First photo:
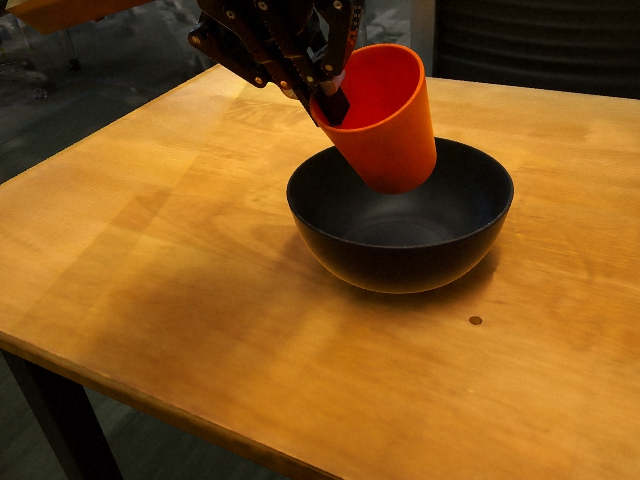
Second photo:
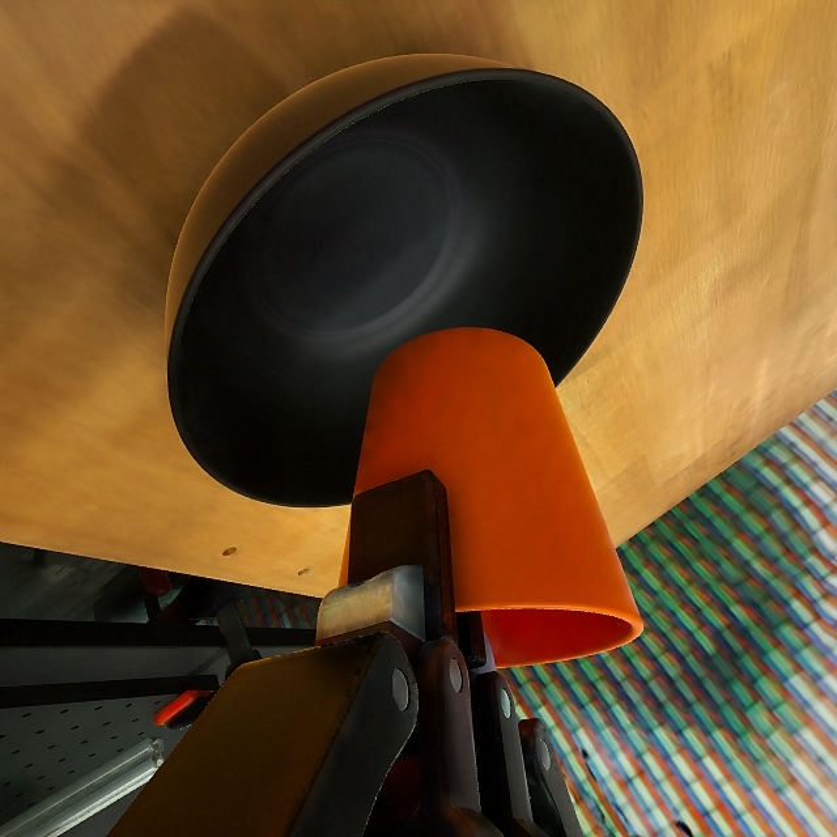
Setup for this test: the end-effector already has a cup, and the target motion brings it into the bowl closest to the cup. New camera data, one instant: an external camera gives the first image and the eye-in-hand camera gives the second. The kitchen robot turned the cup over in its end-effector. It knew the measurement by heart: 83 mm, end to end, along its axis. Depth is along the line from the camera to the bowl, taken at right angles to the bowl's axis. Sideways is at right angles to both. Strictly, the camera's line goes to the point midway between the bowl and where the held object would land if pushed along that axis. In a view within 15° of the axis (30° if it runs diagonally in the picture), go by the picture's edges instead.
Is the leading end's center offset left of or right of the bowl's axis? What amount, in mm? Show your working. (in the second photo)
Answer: Leading end at (459, 378), bowl at (435, 347)
Gap along the axis ≈ 14.2 mm
Pushed straight in, it lands at (437, 350)
Its miss has a component of 0.1 px right
Scale that way ≈ 2.95 px/mm
Offset = 0.1 / 2.95 = 0.0 mm
=> 0.0 mm
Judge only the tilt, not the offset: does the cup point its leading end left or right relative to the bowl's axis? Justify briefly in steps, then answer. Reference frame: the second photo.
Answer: Leading end at (459, 378)
50 mm back along its center line: (472, 521)
If it were straight, that would be at (549, 495)
The difference has a component of 76.5 px left
At about 3.52 px/mm, that's 76.5 / 3.52 = 21.7 mm
Its tail end leans asin(21.7 / 50) = 26° that way, so its leading end points right
=> right
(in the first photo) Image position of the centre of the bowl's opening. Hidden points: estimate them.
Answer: (397, 182)
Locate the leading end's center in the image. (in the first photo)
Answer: (400, 166)
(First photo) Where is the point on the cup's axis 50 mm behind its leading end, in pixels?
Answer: (380, 121)
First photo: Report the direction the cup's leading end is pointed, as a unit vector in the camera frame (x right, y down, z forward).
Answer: [0.38, 0.53, 0.76]
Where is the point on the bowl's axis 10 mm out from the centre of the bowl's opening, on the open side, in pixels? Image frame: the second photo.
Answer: (450, 367)
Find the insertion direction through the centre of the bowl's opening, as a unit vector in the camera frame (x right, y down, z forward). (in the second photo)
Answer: [-0.47, -0.70, 0.53]
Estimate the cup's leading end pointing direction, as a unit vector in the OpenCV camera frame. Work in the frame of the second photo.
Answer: [-0.04, -0.85, 0.53]
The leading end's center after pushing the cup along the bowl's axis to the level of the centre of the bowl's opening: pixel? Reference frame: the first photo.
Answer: (400, 182)
